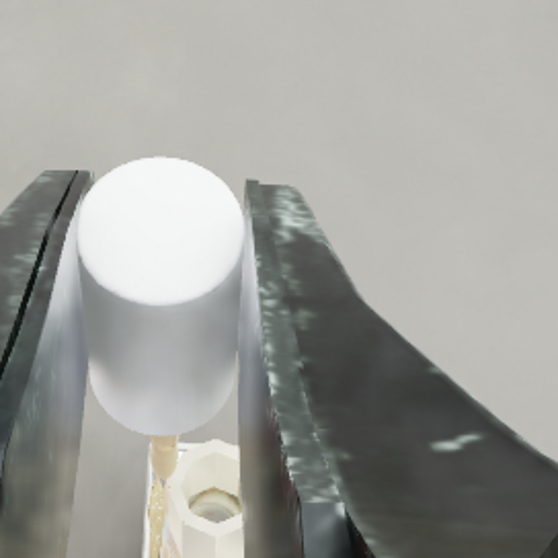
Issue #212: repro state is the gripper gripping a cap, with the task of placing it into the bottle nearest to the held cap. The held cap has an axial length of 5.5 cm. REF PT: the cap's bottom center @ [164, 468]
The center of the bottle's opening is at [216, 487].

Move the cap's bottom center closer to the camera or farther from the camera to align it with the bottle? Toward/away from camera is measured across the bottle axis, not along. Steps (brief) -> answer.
Bottom at [164, 468], bottle at [216, 487]
Gap along the axis ≈ 1.3 mm
Pushed straight in, it lands at [164, 471]
Its miss has a component of 14.1 px farther from the camera
Scale that way ≈ 8.64 px/mm
Offset = 14.1 / 8.64 = 1.6 mm
So: closer

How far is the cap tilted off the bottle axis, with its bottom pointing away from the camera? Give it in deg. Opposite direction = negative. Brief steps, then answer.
Bottom at [164, 468]
50 mm back along its center line: [160, 254]
If it were straight, that would be at [159, 305]
The difference has a component of 51.9 px farther from the camera
At about 10.48 px/mm, that's 51.9 / 10.48 = 5.0 mm
Its rear end leans asin(5.0 / 50) = 6° that way, so its bottom points closer to the camera
So: -6

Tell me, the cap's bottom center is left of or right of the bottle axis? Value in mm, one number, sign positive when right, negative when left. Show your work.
Bottom at [164, 468], bottle at [216, 487]
Gap along the axis ≈ 1.3 mm
Pushed straight in, it lands at [164, 471]
Its miss has a component of 51.6 px left
Scale that way ≈ 8.56 px/mm
Offset = 51.6 / 8.56 = 6.0 mm
So: -6.0
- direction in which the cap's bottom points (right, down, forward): [0.01, 0.63, 0.78]
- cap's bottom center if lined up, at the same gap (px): [216, 484]
